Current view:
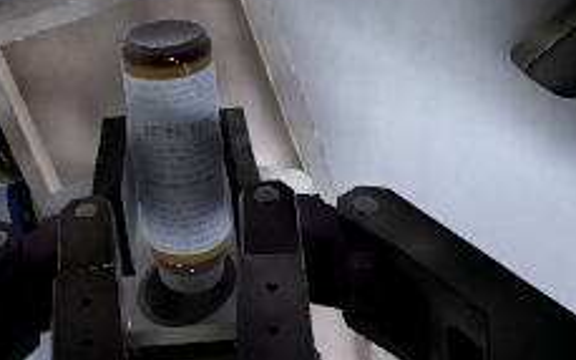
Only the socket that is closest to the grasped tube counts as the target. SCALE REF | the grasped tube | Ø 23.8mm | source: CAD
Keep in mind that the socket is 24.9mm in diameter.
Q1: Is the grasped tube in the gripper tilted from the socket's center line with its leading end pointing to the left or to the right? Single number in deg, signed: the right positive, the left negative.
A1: -13
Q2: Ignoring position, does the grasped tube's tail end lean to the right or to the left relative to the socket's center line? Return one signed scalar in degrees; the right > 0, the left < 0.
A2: 13
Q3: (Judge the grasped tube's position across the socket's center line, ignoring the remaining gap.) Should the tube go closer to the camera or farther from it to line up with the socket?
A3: Closer
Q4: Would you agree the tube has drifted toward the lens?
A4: No
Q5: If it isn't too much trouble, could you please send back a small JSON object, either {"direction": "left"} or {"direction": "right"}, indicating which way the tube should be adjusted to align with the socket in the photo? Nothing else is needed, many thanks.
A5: {"direction": "left"}
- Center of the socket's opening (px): [186, 283]
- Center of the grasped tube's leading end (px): [191, 269]
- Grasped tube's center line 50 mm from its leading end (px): [172, 107]
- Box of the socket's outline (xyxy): [144, 249, 229, 320]
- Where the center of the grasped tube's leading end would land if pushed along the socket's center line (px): [193, 275]
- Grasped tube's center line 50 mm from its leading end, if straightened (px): [131, 118]
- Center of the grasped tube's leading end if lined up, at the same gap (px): [183, 277]
